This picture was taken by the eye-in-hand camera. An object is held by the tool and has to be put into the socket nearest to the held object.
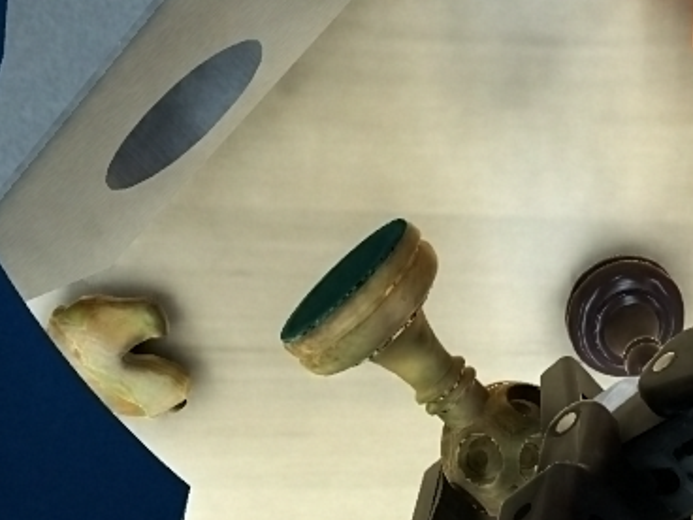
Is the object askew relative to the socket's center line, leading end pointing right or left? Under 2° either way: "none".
none
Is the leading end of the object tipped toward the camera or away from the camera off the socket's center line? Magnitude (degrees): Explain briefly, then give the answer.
If it were straight, the object would be seen about 88° from end-on
It's seen about 99° from end-on
Its rear end leans 99 - 88 = 11° away from the camera, so its leading end points toward the camera
Final answer: 11° toward
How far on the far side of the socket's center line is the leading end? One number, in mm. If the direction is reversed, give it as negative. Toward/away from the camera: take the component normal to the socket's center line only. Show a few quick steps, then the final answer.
Leading end at [340, 277], socket at [187, 116]
Gap along the axis ≈ 34.0 mm
Pushed straight in, it lands at [190, 120]
Its miss has a component of 4.7 px away from the camera
Scale that way ≈ 1.6 px/mm
Offset = 4.7 / 1.6 = 2.9 mm
Final answer: 2.9
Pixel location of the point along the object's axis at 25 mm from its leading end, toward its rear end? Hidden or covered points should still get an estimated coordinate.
[437, 378]
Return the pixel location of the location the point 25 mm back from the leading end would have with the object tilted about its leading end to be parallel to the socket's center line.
[440, 382]
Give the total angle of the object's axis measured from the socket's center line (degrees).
11
